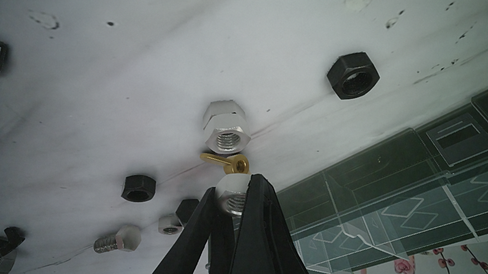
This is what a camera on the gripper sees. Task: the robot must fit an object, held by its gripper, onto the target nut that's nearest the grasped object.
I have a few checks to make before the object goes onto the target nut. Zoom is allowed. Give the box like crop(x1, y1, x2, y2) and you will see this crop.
crop(170, 130, 280, 240)
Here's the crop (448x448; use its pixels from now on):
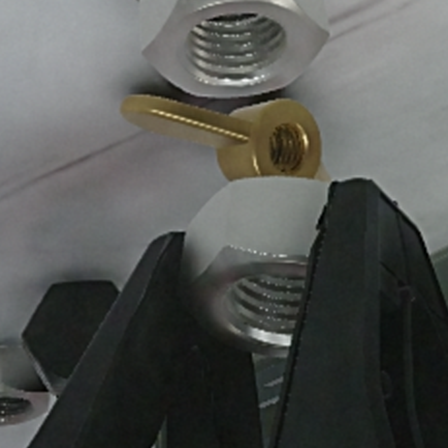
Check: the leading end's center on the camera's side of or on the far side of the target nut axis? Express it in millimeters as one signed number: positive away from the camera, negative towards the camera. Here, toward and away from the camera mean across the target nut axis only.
4.0
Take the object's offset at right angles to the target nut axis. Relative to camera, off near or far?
Far
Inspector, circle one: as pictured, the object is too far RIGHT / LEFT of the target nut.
Right
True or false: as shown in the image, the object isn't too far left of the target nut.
True
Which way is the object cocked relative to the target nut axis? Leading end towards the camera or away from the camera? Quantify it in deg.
away, 7.1°
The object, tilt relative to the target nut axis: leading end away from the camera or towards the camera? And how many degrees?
away, 7.1°
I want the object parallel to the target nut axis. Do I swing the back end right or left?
right
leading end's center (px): [289, 229]
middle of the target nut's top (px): [238, 51]
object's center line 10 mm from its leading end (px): [283, 297]
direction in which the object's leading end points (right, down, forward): [0.06, -0.71, 0.70]
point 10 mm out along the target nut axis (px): [245, 110]
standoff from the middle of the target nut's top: 26.6 mm
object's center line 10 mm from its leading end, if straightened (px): [299, 301]
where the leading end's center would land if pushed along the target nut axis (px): [267, 64]
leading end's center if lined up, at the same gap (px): [258, 218]
